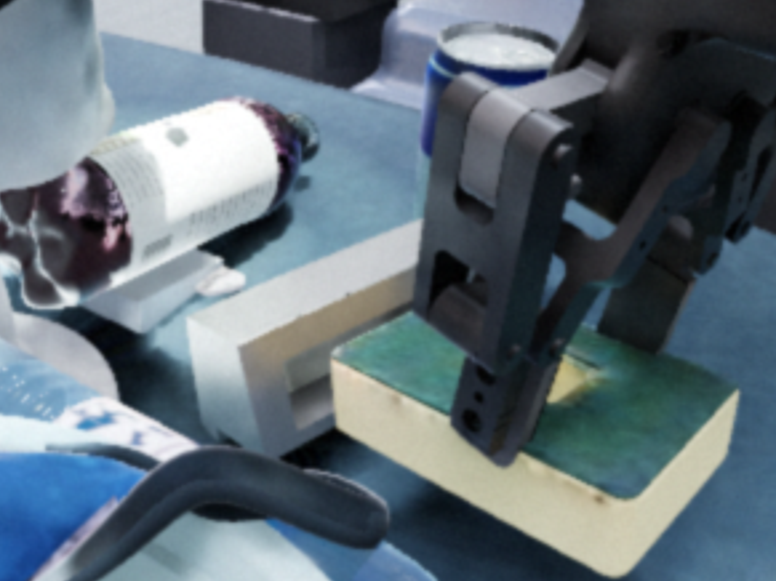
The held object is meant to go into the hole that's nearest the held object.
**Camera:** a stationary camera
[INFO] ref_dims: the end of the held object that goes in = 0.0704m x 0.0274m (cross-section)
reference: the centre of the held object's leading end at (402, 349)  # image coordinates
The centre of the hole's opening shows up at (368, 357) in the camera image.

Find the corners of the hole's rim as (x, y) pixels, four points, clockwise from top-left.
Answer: (281, 362), (436, 288), (444, 353), (297, 431)
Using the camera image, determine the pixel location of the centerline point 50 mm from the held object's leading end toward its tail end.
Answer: (519, 400)
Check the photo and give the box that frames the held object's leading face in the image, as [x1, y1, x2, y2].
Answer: [327, 283, 465, 423]
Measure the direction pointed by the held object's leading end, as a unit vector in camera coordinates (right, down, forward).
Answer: [-0.78, -0.36, 0.52]
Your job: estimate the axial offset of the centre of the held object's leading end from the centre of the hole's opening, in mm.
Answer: 22.5 mm
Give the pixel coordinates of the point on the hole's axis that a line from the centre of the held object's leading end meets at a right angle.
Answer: (408, 375)
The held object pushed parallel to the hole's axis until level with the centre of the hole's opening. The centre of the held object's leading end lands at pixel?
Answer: (362, 332)
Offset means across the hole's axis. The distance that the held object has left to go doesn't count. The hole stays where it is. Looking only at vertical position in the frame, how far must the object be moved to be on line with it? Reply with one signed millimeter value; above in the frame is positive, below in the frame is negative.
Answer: -7.2 mm
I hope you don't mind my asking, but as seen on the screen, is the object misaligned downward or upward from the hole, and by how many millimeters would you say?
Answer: Upward, 7.2 mm
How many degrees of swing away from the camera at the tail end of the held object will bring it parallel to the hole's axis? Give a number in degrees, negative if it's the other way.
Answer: -8
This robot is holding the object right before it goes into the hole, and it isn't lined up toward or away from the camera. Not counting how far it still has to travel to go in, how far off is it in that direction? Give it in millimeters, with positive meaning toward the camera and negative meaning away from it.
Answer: +7.5 mm
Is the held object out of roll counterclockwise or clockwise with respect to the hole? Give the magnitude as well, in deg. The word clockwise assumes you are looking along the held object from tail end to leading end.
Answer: clockwise, 3°
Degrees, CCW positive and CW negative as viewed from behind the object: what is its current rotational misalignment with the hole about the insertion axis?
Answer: -3°
